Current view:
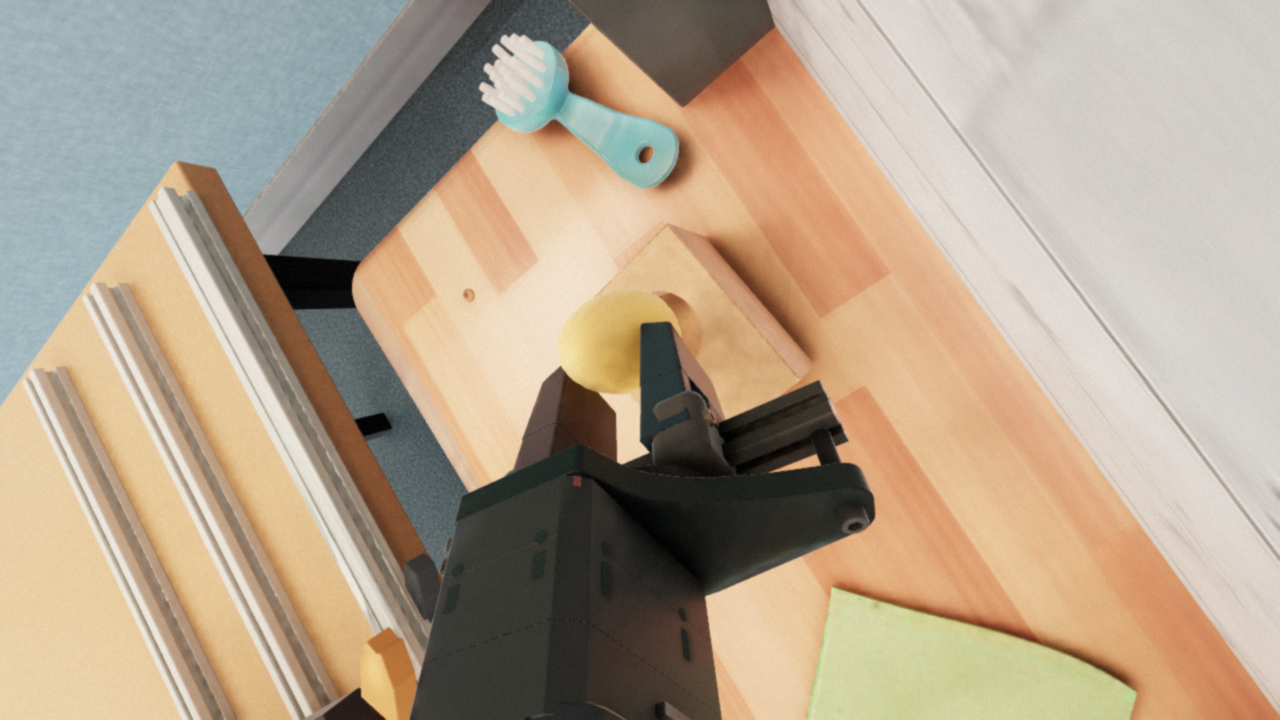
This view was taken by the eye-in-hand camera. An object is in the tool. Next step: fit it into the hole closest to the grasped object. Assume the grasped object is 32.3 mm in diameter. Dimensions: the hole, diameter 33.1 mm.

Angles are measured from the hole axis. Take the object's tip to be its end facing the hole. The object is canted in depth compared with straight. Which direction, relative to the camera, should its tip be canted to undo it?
Toward the camera
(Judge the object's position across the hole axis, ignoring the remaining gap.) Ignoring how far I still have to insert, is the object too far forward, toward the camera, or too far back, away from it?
It's too far forward.
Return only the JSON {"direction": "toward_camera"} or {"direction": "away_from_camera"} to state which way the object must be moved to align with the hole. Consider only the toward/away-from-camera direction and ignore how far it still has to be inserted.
{"direction": "away_from_camera"}
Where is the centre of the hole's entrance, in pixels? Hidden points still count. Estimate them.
(657, 335)
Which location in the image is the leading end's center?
(632, 340)
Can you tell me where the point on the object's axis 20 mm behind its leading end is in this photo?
(608, 344)
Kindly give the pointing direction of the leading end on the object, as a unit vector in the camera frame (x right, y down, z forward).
[0.32, -0.09, 0.94]
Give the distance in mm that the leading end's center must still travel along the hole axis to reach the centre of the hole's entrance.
32 mm
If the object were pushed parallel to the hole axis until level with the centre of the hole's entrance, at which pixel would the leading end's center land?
(665, 334)
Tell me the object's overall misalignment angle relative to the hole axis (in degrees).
3
